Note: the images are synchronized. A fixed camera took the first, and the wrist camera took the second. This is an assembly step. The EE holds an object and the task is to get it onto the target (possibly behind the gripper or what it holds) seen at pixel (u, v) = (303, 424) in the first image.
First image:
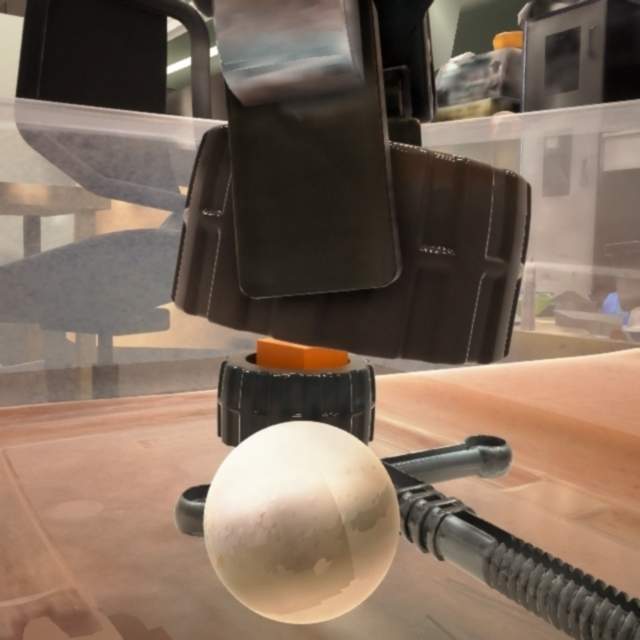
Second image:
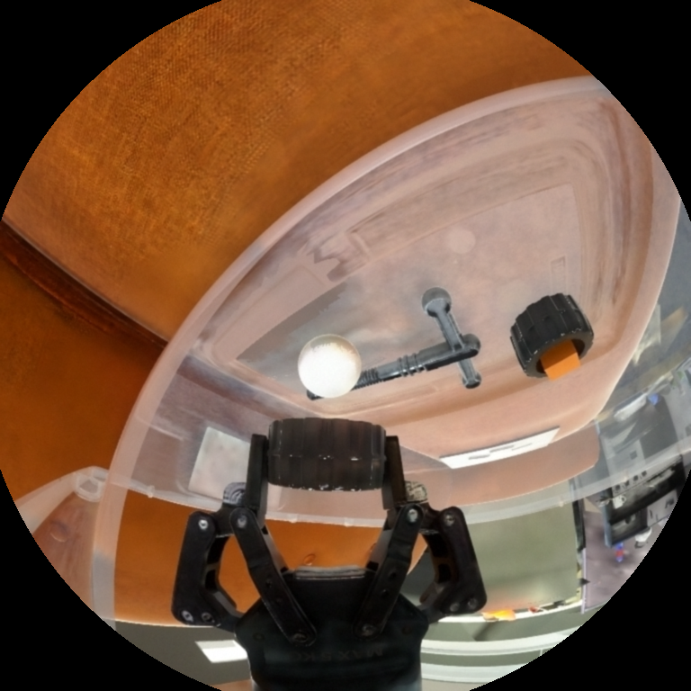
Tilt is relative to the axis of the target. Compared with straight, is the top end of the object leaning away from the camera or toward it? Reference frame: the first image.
Toward
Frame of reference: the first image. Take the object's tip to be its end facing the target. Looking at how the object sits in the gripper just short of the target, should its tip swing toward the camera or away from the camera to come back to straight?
Its tip should swing 2.1° toward the camera.
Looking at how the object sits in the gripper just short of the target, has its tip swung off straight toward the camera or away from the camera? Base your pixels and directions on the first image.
Its tip has swung 2.1° away from the camera.
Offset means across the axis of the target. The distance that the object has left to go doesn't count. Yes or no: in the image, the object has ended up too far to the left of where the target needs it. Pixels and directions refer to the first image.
No
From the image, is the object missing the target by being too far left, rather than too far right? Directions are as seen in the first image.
No
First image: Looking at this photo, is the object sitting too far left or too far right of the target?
It's sitting too far right.
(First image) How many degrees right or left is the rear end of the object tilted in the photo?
8.3° right.
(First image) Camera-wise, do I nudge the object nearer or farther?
farther
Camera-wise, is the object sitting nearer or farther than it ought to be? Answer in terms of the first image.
nearer
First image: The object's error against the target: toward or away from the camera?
Toward
